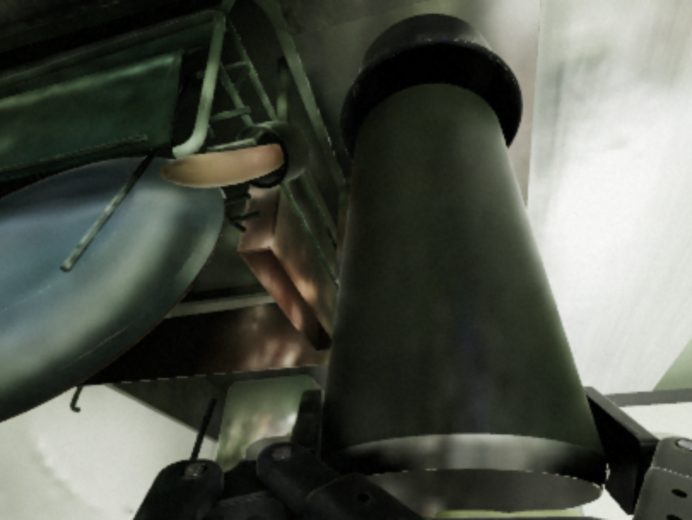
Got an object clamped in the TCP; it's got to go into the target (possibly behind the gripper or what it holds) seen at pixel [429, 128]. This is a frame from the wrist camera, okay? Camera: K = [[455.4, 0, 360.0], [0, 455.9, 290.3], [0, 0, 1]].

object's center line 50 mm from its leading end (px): (434, 225)
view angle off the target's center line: 38 deg
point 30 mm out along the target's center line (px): (434, 171)
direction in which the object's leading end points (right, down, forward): [0.02, -0.82, 0.57]
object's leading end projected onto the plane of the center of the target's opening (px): (426, 144)
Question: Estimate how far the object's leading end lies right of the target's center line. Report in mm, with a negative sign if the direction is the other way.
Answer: -2.2
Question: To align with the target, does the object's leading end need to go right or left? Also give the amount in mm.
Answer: right, 2.2 mm
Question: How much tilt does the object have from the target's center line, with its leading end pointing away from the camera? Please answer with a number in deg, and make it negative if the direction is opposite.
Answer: 1
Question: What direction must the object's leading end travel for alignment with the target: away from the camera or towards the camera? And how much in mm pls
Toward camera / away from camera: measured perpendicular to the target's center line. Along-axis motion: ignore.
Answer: towards, 9.0 mm
